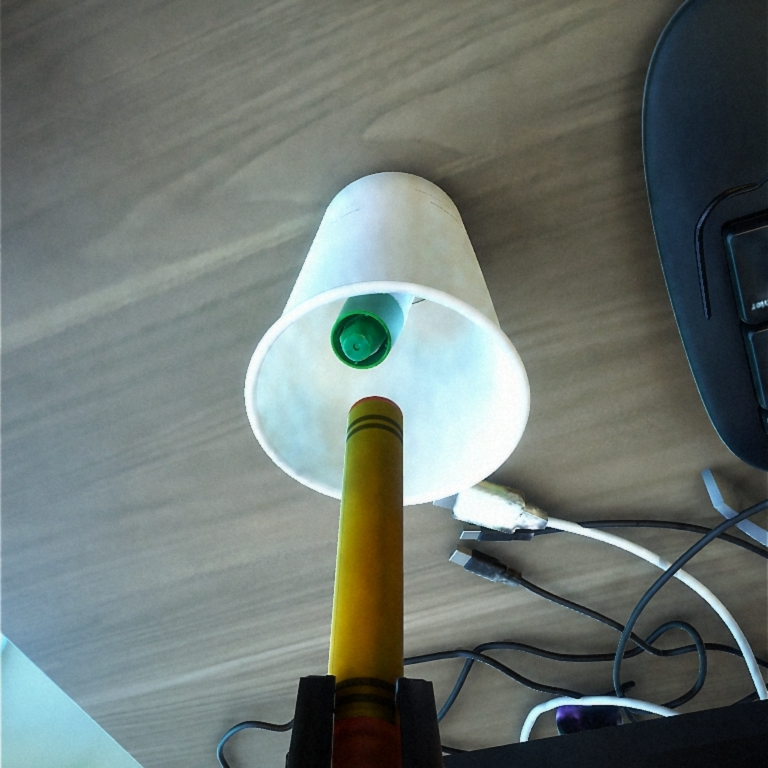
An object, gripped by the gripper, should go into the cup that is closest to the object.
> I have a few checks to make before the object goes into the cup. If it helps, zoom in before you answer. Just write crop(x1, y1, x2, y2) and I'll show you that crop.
crop(160, 210, 620, 670)
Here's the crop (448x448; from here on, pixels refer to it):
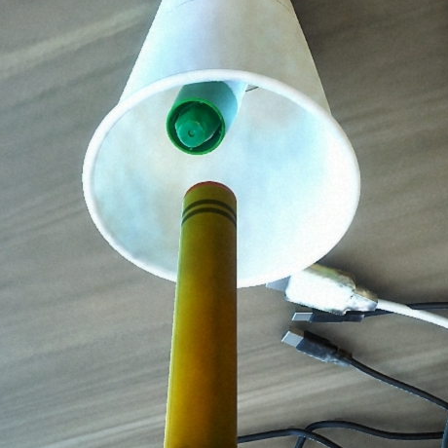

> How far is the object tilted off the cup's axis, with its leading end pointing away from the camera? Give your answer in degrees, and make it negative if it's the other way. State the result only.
1

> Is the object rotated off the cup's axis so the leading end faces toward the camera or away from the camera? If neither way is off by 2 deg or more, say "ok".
ok

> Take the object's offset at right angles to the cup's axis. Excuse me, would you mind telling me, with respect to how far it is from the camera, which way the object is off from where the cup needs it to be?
Too near the camera

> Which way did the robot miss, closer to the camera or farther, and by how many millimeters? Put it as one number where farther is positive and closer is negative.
-11 mm

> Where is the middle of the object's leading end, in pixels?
[209, 201]

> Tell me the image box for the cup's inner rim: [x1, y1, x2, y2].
[92, 83, 348, 282]

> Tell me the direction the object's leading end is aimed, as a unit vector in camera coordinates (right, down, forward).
[0.02, -0.61, 0.79]

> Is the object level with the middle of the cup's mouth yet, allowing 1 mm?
No

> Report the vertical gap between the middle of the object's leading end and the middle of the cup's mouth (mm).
18

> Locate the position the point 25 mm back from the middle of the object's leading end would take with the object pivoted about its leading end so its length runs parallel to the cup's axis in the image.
[207, 260]
